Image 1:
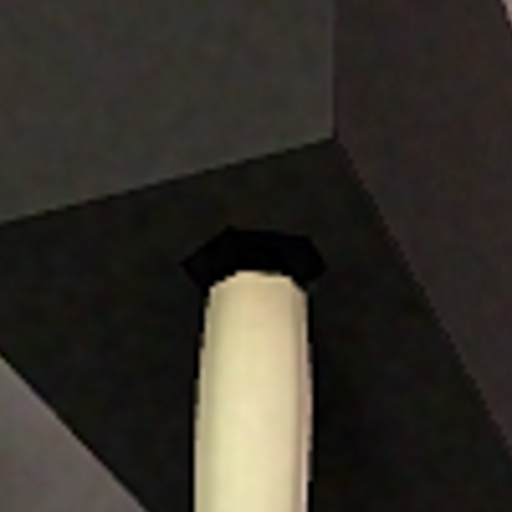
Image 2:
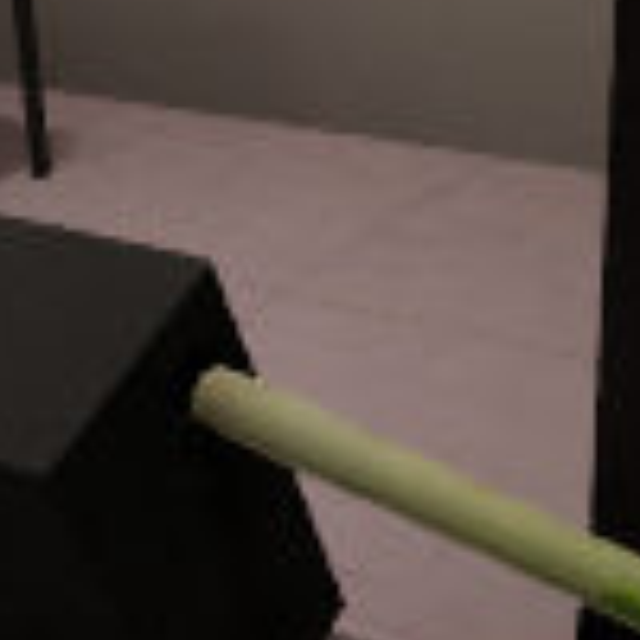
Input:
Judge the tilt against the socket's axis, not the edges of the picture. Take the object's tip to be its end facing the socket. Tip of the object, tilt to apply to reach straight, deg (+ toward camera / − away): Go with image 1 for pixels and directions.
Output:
-11°

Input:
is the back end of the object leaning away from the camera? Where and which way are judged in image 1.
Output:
yes
